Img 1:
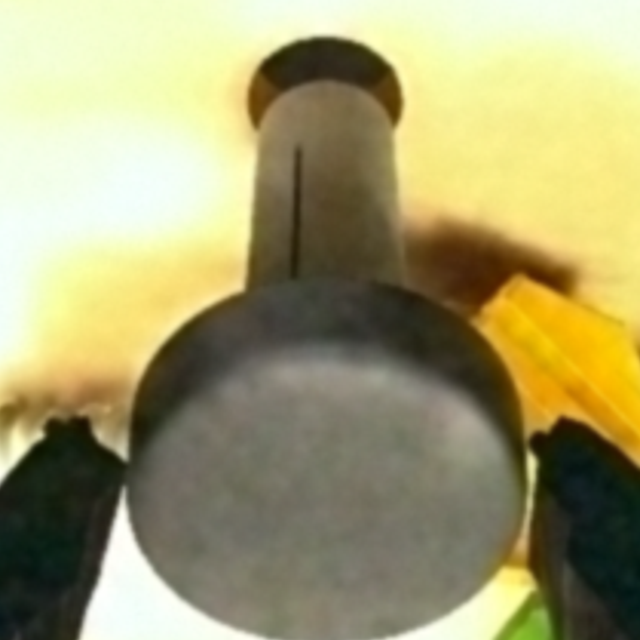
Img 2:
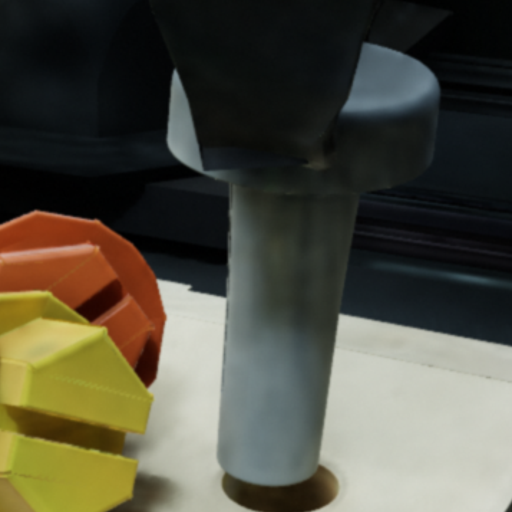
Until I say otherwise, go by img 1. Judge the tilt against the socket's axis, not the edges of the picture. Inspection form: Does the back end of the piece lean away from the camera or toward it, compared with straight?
The back end leans 2.9° toward the camera.
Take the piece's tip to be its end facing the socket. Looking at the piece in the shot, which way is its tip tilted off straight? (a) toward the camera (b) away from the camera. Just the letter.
b
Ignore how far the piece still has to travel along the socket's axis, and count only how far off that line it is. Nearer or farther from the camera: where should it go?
nearer
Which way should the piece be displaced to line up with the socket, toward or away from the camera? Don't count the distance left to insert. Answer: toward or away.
toward
